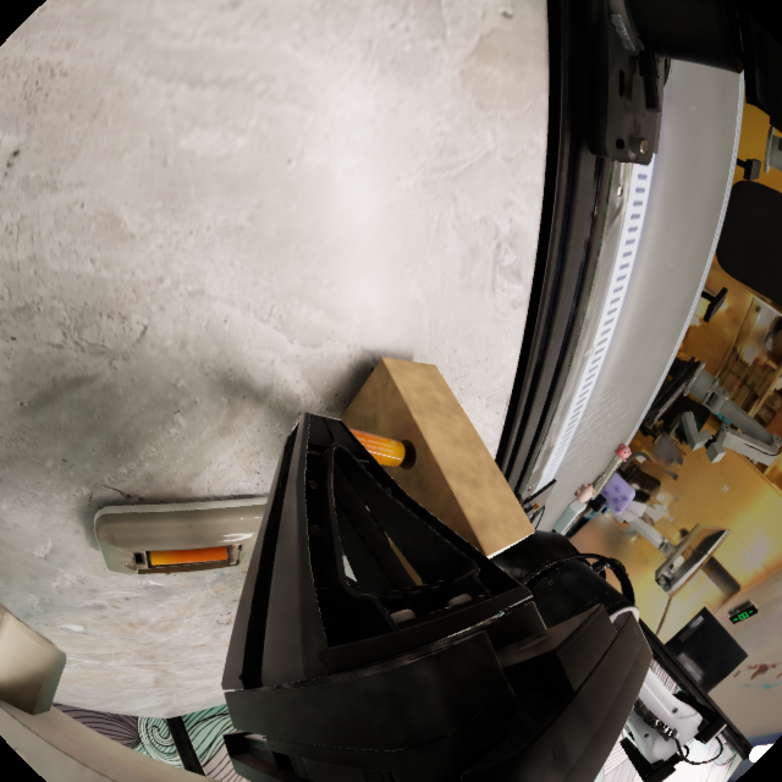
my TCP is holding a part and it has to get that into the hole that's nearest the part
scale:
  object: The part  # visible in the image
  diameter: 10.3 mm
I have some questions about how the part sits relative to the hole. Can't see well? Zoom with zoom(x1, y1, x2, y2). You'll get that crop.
zoom(310, 390, 440, 520)
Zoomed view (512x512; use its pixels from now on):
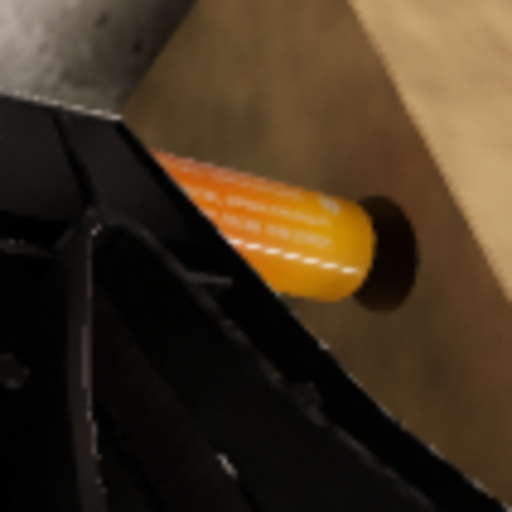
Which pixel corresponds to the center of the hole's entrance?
(377,254)
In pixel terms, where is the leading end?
(342,251)
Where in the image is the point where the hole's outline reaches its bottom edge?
(381,313)
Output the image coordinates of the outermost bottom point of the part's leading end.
(338,302)
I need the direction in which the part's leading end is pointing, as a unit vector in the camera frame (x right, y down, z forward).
[0.74, 0.27, 0.61]
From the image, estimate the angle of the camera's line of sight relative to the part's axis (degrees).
49°
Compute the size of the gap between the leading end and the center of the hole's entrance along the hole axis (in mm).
3 mm
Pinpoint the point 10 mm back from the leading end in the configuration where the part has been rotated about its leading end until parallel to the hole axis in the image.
(261,257)
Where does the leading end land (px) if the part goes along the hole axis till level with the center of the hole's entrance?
(366,249)
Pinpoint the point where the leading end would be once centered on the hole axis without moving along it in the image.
(353,256)
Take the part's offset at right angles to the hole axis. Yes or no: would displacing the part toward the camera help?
Yes
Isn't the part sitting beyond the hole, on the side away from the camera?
Yes
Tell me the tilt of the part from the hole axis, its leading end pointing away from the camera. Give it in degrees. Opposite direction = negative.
2
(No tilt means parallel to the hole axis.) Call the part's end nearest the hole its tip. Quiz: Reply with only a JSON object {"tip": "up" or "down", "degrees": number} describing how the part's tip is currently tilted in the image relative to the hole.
{"tip": "down", "degrees": 12}
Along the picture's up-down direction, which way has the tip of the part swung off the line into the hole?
Downward
